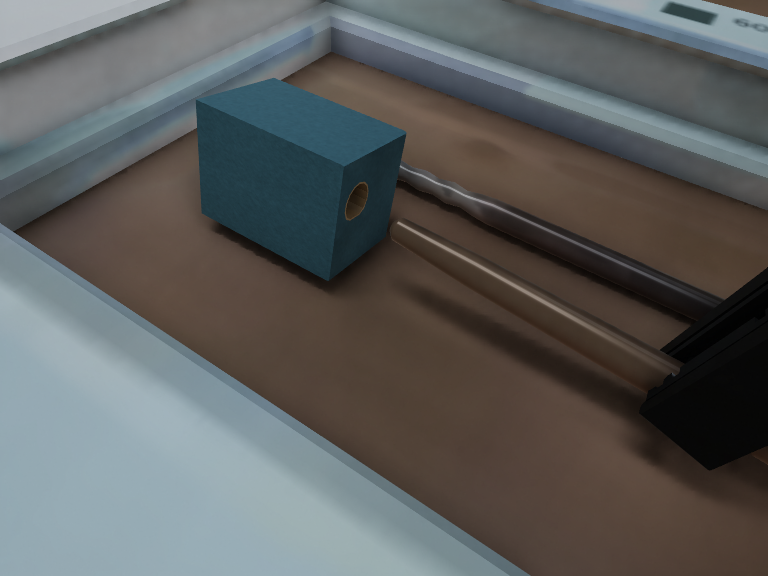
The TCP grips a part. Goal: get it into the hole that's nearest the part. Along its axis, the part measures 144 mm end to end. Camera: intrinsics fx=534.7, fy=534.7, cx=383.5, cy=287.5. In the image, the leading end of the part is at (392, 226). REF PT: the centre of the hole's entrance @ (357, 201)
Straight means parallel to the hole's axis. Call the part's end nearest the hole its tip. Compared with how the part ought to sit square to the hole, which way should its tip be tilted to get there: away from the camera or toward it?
Away from the camera

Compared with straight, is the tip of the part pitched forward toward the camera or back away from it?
The tip is pitched forward toward the camera.

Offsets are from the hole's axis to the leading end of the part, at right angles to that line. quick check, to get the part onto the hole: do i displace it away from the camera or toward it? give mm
toward the camera, 3.0 mm

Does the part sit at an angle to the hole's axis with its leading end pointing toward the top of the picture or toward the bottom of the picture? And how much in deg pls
Up, 4°

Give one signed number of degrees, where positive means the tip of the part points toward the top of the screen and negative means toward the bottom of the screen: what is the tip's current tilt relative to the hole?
4

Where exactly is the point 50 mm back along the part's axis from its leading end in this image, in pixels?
(593, 339)

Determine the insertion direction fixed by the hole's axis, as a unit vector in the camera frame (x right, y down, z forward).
[-0.84, -0.44, 0.32]

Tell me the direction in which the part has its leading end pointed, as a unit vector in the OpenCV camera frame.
[-0.83, -0.50, 0.26]

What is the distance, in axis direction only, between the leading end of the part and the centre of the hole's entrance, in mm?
9.4 mm

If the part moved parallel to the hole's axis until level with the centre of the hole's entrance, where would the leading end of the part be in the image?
(359, 210)

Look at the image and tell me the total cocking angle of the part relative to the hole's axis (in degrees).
5°

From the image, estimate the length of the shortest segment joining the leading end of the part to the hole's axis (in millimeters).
3.4 mm
